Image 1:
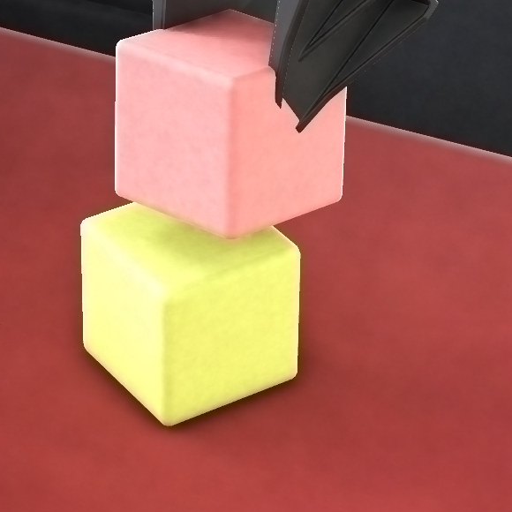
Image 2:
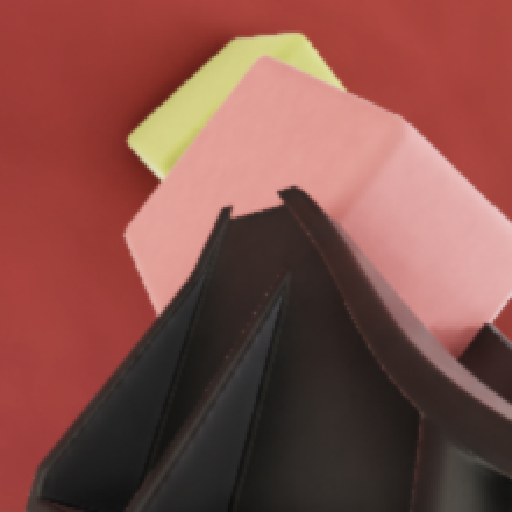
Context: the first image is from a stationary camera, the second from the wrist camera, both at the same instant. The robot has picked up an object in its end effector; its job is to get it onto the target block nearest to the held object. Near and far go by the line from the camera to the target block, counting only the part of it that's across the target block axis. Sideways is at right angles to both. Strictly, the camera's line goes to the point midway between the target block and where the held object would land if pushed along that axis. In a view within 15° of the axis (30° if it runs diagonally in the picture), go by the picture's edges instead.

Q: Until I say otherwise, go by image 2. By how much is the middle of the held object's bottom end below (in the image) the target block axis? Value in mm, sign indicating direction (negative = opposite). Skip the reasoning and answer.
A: 11.4
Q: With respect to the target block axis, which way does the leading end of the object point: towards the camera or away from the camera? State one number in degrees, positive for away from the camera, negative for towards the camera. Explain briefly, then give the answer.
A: If it were straight, the object would be seen about 27° from end-on
It's seen about 34° from end-on
Its back end leans 34 - 27 = 7° away from the camera, so its leading end points towards the camera
Answer: -7
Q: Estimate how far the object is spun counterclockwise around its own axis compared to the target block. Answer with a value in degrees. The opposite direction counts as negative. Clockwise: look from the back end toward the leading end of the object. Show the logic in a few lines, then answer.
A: Across its leading end, its midline runs from (208, 280) to (335, 116)
Matched to the target block, that would run from (193, 269) to (347, 129)
So it's rolled about 12° counterclockwise
Answer: 12
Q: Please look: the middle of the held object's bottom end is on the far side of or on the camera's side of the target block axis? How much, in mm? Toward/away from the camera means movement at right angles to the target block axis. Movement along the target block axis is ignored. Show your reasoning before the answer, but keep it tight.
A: Image 2: leading end at (271, 199), target block at (296, 168)
Image 1: leading end at (228, 199), target block at (189, 232)
Let g be the gap along the axis, d the offset away from image 2's camera, and s the offset downward in image 2
s ≈ 11.4 mm
In image 2 it looks -3.3 mm out along the axis: 0.47 g + 0.88 d - 0.06 s = -3.3
In image 1 it looks 12.3 mm out along the axis: 0.83 g + 0.32 d + 0.45 s = 12.3
Solving: g = 12.3 mm, d = -9.6 mm
Answer: 9.6 mm to the camera's side
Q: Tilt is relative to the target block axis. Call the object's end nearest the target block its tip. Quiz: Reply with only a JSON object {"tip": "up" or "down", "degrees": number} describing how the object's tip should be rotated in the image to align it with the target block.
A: {"tip": "down", "degrees": 10}
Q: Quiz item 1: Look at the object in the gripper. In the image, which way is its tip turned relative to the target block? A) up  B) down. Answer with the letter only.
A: A
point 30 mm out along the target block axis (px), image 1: (189, 164)
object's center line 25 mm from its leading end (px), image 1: (230, 135)
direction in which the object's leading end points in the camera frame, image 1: [-0.04, 0.93, 0.37]
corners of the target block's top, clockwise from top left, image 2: (160, 166), (303, 30), (406, 167), (289, 296)
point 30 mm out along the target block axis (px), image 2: (346, 187)
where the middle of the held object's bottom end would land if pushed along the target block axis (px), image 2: (254, 191)
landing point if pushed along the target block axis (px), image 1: (228, 227)
